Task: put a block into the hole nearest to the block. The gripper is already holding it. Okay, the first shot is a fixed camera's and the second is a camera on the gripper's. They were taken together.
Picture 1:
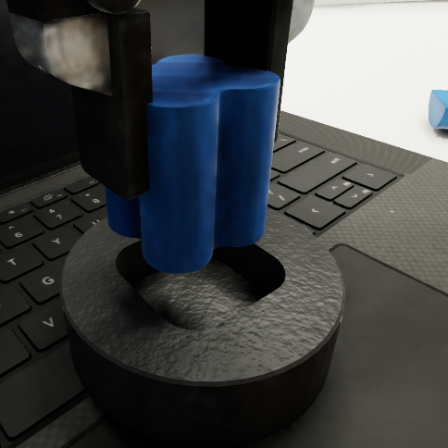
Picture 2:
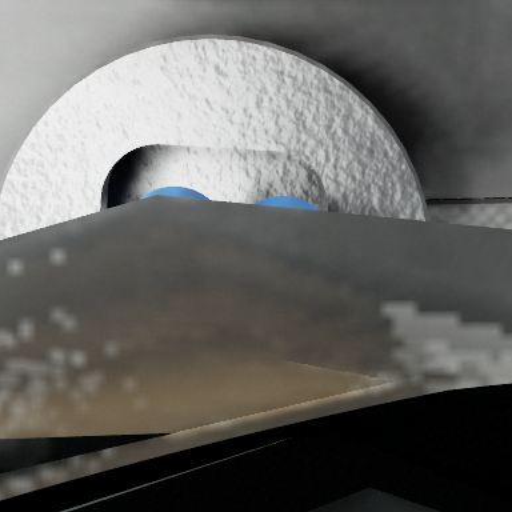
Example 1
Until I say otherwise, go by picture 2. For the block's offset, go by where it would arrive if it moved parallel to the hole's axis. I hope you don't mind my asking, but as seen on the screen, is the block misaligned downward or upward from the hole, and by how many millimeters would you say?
Downward, 4 mm
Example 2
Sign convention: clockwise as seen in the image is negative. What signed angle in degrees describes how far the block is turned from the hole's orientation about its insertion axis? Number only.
-2
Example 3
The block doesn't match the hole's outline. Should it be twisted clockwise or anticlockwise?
anticlockwise
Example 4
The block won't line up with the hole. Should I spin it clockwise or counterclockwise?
Spin it 2° counterclockwise.
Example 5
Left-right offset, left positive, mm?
-2 mm
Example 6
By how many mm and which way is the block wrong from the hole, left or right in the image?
2 mm right
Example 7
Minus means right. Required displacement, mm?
2 mm
